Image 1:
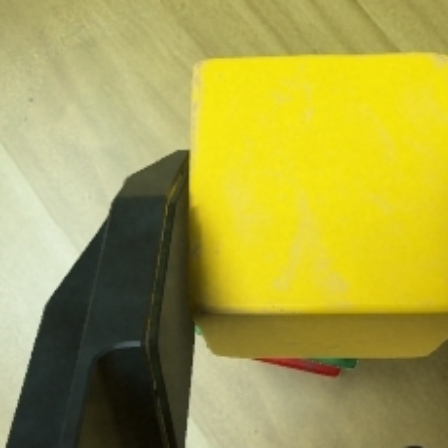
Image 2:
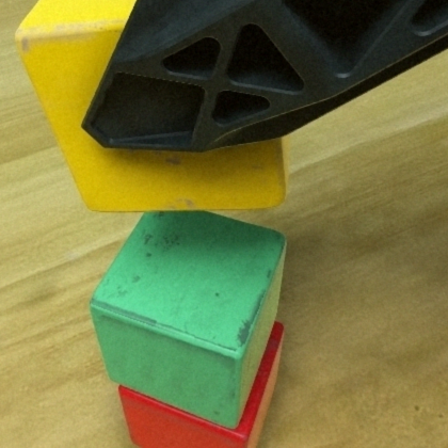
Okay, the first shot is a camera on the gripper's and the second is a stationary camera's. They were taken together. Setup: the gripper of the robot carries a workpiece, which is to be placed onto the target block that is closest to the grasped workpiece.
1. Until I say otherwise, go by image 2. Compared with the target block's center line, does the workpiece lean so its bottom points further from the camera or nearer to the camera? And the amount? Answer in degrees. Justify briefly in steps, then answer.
If it were straight, the workpiece would be seen about 50° from end-on
It's seen about 53° from end-on
Its tail end leans 53 - 50 = 3° further from the camera, so its bottom points nearer to the camera
Final answer: 3 degrees nearer
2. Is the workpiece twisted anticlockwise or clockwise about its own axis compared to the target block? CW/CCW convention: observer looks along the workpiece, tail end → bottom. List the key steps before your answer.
Across its bottom, its midline runs from (110, 153) to (290, 145)
Matched to the target block, that would run from (117, 141) to (287, 159)
So it's rolled about 13° anticlockwise
Final answer: Anticlockwise
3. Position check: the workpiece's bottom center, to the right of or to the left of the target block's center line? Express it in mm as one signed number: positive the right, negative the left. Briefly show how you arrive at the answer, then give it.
Bottom at (196, 149), target block at (191, 265)
Gap along the axis ≈ 34.6 mm
Pushed straight on, it lands at (199, 251)
Its miss has a component of 8.9 px to the right
Scale that way ≈ 3.87 px/mm
Offset = 8.9 / 3.87 = 2.3 mm
Final answer: 2.3
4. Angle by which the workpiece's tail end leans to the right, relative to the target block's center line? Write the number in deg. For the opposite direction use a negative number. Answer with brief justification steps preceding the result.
Bottom at (196, 149)
10 mm back along its center line: (188, 111)
If it were straight, that would be at (195, 112)
The difference has a component of 7.1 px to the left
At about 4.87 px/mm, that's 7.1 / 4.87 = 1.5 mm
Its tail end leans asin(1.5 / 10) = 9° that way, so its bottom points to the right
Final answer: -9
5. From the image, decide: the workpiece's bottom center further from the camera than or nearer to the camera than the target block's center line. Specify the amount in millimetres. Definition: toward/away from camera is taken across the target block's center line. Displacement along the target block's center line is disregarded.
4.5 mm further
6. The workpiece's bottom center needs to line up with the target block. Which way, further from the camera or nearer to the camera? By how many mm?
4.5 mm nearer
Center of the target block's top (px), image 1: (290, 269)
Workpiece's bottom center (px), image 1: (315, 255)
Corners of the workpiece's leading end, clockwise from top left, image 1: (213, 162), (412, 158), (428, 358), (210, 359)
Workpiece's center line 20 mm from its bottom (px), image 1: (320, 221)
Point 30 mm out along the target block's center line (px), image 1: (290, 251)
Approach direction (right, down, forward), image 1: [0.09, 0.17, 0.98]
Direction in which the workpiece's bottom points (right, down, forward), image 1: [0.07, 0.32, 0.95]
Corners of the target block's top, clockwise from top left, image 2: (152, 194), (289, 230), (241, 359), (84, 302)
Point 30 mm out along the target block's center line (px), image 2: (187, 179)
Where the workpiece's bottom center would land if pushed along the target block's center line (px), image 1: (311, 275)
